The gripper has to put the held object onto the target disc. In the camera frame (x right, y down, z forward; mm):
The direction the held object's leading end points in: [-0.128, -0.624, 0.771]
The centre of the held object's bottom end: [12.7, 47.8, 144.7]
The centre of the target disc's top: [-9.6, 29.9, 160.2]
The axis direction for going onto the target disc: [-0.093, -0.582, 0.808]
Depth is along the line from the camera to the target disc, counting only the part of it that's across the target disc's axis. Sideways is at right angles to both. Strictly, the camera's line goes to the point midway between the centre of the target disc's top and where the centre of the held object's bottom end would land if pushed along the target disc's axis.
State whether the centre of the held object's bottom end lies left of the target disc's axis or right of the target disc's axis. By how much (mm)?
Right, 19.5 mm
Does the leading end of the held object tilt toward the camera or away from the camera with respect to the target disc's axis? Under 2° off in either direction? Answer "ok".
Toward
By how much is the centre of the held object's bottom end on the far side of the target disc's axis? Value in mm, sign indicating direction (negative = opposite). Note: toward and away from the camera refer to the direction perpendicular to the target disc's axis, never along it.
7.2
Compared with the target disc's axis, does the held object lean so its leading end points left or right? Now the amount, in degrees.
Left, 2°
